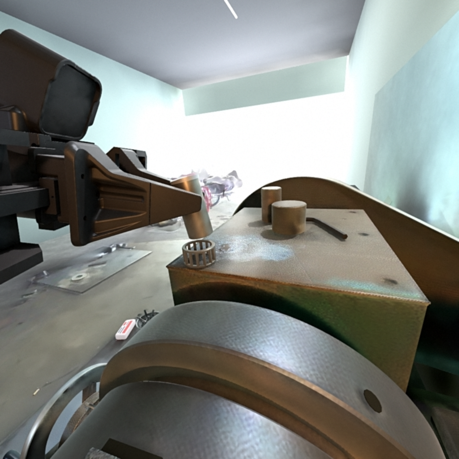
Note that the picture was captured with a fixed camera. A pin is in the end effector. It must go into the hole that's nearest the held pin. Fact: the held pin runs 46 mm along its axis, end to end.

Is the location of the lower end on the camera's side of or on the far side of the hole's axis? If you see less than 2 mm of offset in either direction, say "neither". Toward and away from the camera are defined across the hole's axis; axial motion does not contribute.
far side
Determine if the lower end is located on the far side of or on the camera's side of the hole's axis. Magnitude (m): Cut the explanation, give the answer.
far side, 0.0097 m
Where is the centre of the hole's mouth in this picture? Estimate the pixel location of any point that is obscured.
(198, 245)
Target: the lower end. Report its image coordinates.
(201, 234)
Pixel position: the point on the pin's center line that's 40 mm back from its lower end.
(186, 185)
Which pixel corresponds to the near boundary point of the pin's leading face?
(201, 238)
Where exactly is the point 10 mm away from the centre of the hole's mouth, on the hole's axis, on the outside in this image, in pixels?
(197, 232)
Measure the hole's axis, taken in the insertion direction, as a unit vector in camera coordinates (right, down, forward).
[0.07, 0.95, 0.31]
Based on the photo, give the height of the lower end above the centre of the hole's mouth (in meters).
0.0046 m
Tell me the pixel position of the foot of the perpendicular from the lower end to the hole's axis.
(197, 239)
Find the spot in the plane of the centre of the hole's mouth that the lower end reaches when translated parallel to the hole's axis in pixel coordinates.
(201, 240)
